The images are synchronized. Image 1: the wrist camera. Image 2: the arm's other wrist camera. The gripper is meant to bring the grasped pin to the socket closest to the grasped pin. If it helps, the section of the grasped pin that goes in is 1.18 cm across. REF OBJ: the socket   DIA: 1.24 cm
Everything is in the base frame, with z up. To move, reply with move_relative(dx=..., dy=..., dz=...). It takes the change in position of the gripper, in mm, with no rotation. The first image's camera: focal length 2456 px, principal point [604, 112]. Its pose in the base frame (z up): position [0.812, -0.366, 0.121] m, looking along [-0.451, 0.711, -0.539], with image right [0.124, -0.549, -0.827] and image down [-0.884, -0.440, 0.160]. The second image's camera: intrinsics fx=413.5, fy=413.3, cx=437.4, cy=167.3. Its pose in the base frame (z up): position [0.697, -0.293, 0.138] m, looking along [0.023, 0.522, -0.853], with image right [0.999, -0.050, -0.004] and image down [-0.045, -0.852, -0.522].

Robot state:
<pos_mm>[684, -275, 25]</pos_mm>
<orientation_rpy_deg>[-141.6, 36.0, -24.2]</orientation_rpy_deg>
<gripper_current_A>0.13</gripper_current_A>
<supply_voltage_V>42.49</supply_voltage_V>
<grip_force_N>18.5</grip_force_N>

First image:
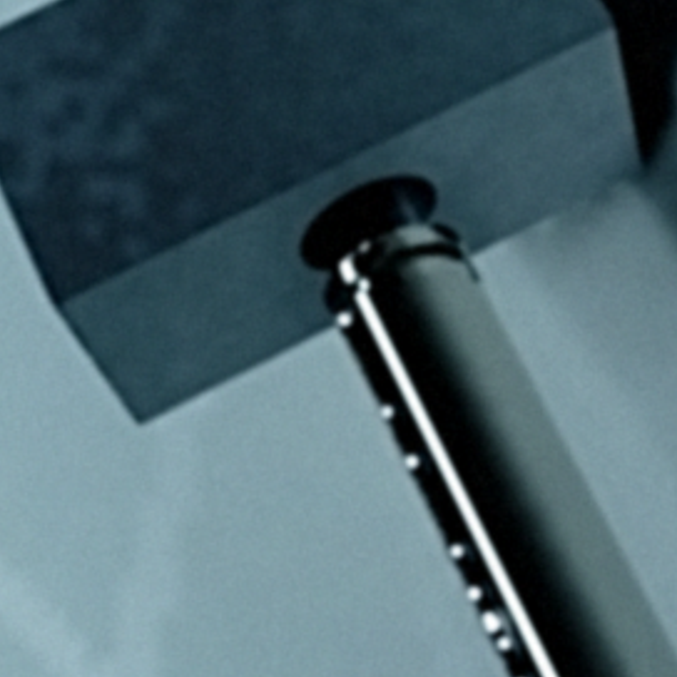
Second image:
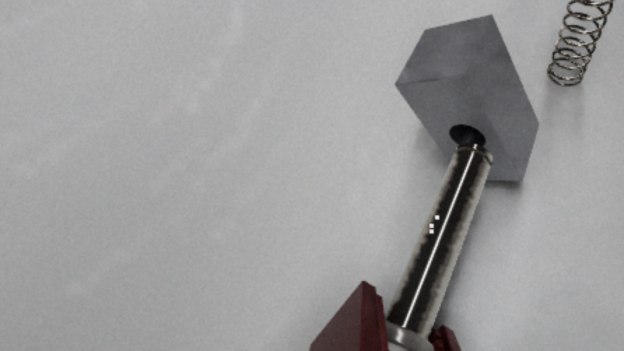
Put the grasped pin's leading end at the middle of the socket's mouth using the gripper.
move_relative(dx=-1, dy=9, dz=-3)
